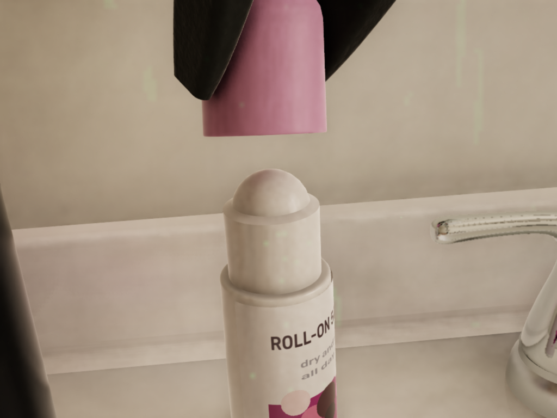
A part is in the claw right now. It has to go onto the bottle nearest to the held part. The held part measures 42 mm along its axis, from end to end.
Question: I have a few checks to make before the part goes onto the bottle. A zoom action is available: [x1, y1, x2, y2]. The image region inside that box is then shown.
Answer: [150, 0, 370, 220]
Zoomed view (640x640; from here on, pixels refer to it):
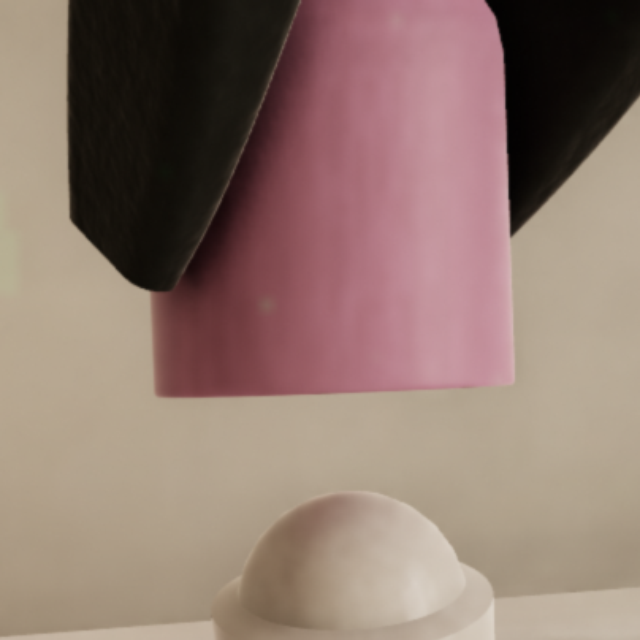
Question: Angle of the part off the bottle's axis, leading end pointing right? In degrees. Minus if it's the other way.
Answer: -1.3
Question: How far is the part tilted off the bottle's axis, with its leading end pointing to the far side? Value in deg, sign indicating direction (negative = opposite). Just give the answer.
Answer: -14.2
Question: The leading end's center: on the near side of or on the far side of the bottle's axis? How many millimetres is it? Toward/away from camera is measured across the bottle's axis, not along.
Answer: 0 mm
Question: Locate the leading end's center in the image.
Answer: x=335, y=390
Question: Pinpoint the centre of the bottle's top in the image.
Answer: x=345, y=498
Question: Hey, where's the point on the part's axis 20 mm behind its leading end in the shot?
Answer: x=327, y=191
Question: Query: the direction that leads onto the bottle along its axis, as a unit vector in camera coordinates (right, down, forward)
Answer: [0.05, 0.92, 0.38]
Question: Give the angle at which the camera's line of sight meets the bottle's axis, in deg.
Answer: 71.4
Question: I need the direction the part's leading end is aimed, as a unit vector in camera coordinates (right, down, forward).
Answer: [0.04, 0.99, 0.14]
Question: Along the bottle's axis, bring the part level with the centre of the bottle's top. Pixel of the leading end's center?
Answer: x=341, y=499
